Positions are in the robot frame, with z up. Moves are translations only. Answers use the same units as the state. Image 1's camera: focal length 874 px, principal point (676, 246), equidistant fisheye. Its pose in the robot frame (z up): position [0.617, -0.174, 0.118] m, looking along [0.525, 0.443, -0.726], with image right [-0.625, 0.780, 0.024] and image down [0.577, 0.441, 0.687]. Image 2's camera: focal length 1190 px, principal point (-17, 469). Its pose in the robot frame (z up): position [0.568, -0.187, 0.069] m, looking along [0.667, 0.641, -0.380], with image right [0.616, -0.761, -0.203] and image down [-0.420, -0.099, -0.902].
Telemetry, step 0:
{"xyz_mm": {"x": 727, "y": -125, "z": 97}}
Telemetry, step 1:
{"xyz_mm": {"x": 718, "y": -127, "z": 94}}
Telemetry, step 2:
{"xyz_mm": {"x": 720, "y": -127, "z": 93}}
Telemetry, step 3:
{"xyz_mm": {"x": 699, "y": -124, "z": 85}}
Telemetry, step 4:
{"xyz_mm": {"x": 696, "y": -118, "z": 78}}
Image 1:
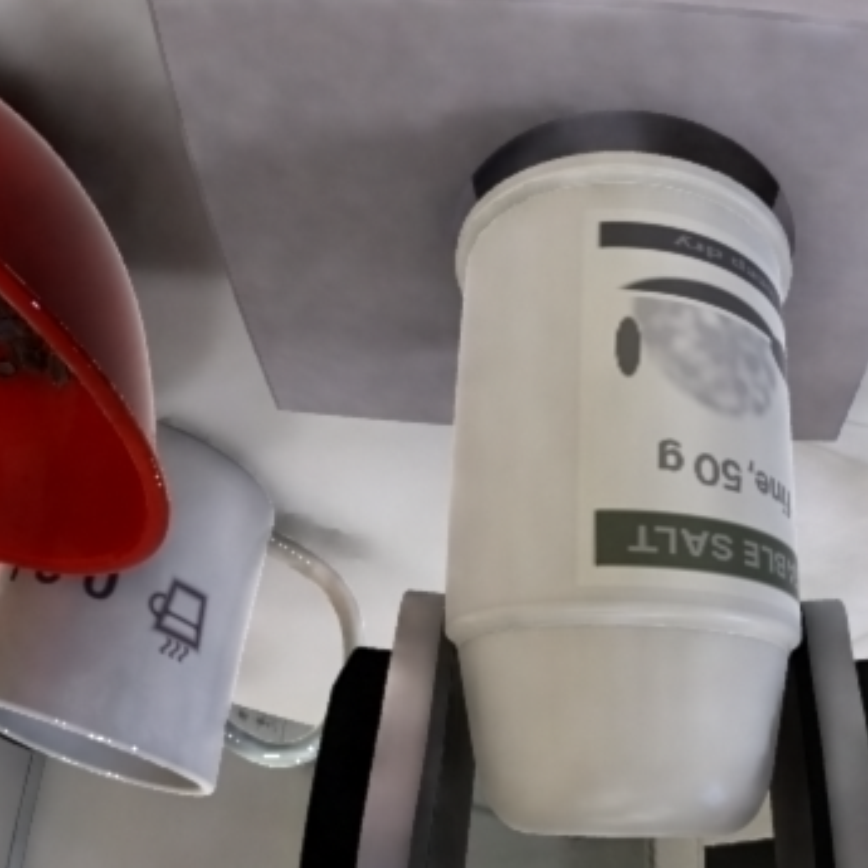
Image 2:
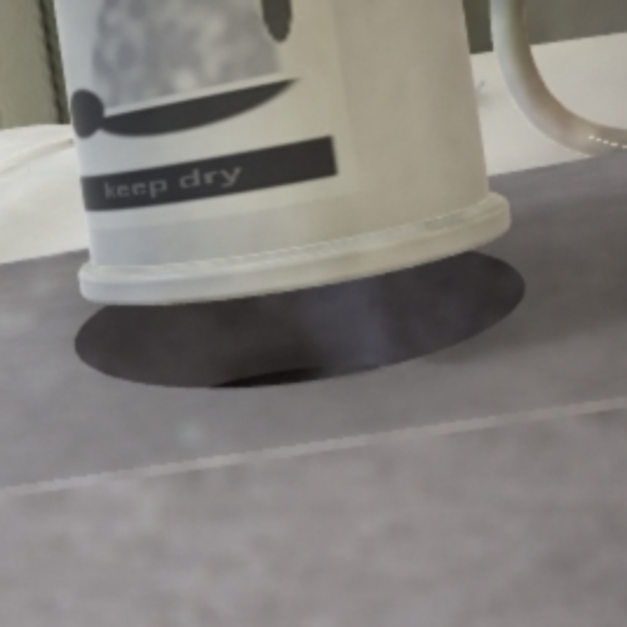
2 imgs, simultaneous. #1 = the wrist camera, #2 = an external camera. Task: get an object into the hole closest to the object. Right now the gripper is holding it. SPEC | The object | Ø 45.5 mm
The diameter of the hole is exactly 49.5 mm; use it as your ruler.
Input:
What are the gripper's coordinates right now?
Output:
{"x": 696, "y": -118, "z": 78}
